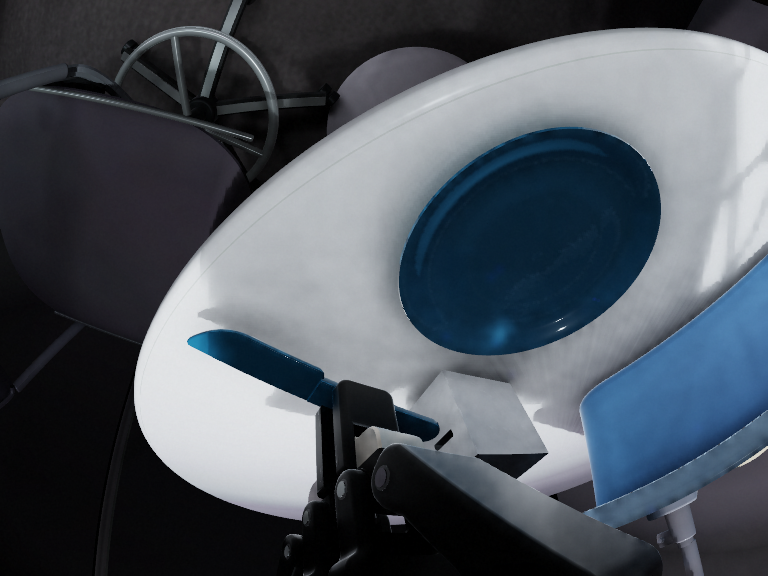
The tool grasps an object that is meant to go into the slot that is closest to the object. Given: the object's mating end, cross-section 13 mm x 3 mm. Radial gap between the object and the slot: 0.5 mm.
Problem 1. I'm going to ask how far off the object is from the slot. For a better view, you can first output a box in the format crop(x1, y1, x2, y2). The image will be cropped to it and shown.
crop(400, 380, 510, 490)
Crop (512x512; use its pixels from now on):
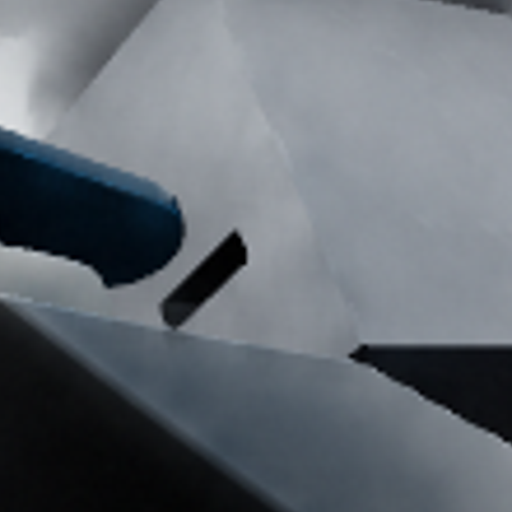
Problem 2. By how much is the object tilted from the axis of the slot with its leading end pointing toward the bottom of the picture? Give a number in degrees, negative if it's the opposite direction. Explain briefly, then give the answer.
Leading end at [168, 252]
10 mm back along its center line: [78, 223]
If it were straight, that would be at [77, 244]
The difference has a component of 21.5 px toward the top of the picture
At about 11.25 px/mm, that's 21.5 / 11.25 = 1.9 mm
Its back end leans asin(1.9 / 10) = 11° that way, so its leading end points toward the bottom of the picture
Answer: 11
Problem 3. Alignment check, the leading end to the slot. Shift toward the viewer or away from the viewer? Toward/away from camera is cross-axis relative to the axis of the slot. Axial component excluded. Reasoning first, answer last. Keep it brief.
Leading end at [168, 252], slot at [202, 283]
Gap along the axis ≈ 9.8 mm
Pushed straight in, it lands at [251, 259]
Its miss has a component of 46.2 px toward the viewer
Scale that way ≈ 6.69 px/mm
Offset = 46.2 / 6.69 = 6.9 mm
Answer: Away
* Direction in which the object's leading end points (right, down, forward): [0.85, 0.45, 0.28]
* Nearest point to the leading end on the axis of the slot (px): [120, 277]
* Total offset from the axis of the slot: 7.4 mm
